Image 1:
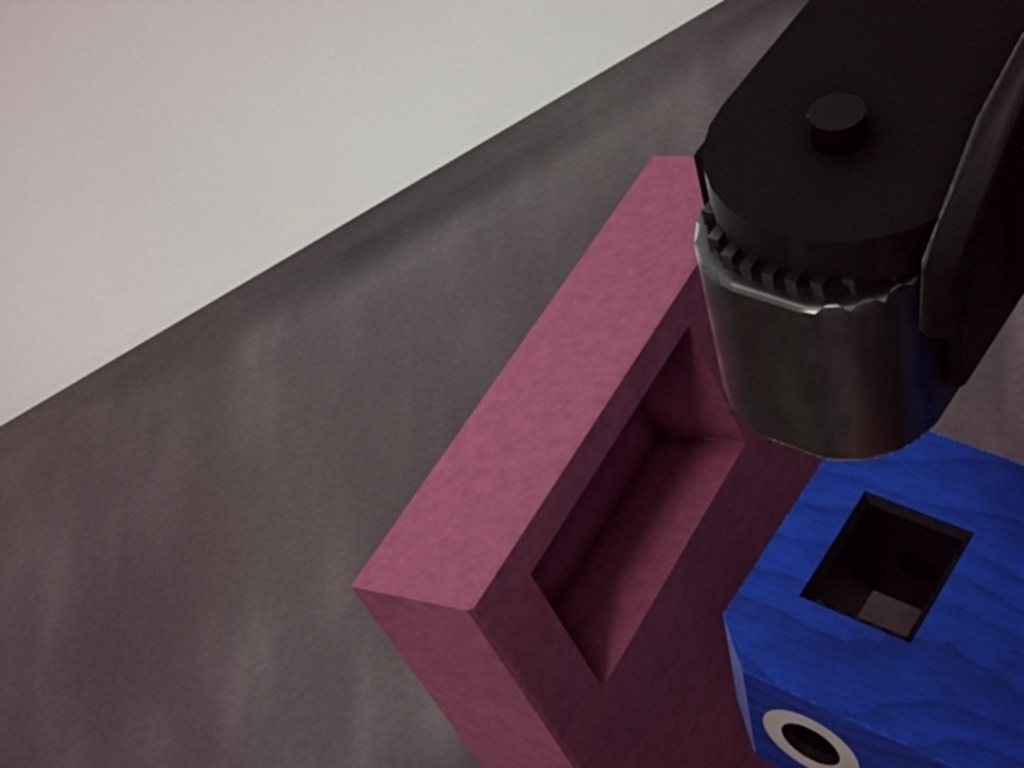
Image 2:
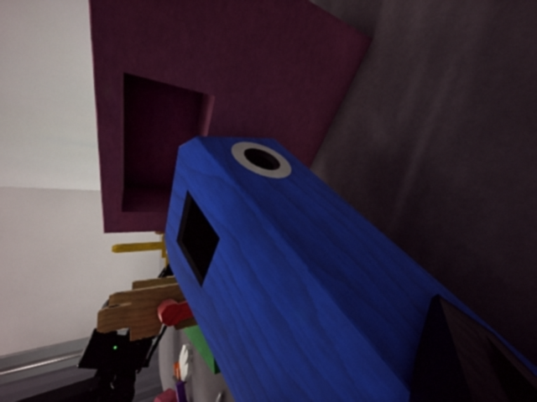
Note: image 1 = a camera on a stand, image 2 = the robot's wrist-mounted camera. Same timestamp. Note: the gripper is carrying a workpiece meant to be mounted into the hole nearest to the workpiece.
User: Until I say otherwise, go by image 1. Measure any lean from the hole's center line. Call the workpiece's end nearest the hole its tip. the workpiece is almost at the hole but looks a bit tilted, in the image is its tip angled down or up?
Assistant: its tip is angled up.

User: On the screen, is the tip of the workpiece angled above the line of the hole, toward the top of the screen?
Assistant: Yes

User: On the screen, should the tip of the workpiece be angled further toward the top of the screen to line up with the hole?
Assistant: No

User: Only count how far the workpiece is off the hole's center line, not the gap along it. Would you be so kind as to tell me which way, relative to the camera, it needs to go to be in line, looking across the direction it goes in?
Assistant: Toward the camera

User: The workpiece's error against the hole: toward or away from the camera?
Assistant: Away

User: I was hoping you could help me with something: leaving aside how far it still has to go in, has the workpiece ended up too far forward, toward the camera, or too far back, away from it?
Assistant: back

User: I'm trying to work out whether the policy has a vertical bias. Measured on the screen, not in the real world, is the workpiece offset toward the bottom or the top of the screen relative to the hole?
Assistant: Bottom

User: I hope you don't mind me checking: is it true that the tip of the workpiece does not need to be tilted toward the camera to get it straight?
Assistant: Yes

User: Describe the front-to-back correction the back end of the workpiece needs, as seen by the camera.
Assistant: Leaning toward the camera
